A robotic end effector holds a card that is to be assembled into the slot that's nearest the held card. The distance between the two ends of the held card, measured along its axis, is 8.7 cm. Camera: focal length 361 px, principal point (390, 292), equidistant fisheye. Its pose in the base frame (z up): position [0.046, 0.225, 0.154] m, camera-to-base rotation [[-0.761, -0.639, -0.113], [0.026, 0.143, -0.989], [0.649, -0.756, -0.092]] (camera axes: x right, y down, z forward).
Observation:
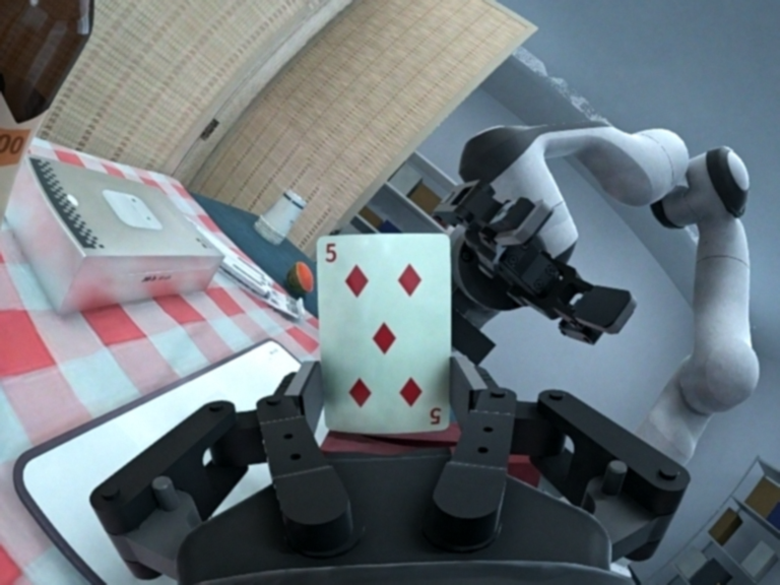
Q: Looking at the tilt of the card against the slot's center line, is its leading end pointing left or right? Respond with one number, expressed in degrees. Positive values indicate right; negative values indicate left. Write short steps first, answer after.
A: Leading end at (386, 432)
50 mm back along its center line: (384, 322)
If it were straight, that would be at (395, 321)
The difference has a component of 10.9 px left
At about 2.37 px/mm, that's 10.9 / 2.37 = 4.6 mm
Its tail end leans asin(4.6 / 50) = 5° that way, so its leading end points right
Answer: +5
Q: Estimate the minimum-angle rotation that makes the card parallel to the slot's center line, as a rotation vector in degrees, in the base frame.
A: [2, -6, -3]
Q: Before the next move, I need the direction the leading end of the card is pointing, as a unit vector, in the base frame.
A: [-0.66, 0.09, -0.75]
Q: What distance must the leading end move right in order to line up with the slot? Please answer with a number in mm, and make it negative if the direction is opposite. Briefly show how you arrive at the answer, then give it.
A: Leading end at (386, 432), slot at (427, 443)
Gap along the axis ≈ 5.8 mm
Pushed straight in, it lands at (385, 443)
Its miss has a component of 41.6 px left
Scale that way ≈ 2.19 px/mm
Offset = 41.6 / 2.19 = 19.0 mm
Answer: +19.0
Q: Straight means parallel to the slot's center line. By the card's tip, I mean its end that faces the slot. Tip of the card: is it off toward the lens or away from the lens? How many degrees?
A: Away from the lens, 4°
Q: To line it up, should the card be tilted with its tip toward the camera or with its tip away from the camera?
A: Tilt it 4° with its tip toward the camera.
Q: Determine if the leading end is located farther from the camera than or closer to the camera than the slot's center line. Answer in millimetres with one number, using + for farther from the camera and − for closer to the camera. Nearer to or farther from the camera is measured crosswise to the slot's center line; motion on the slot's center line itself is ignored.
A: -4.6
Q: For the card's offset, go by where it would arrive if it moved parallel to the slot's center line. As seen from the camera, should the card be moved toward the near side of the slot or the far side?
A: far
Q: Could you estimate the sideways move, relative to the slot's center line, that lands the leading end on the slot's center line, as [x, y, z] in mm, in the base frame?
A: [-16.0, -2.2, 11.0]
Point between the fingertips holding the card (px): (385, 382)
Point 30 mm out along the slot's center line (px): (434, 382)
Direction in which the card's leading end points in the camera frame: [0.02, 1.00, 0.05]
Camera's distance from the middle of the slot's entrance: 17.1 cm
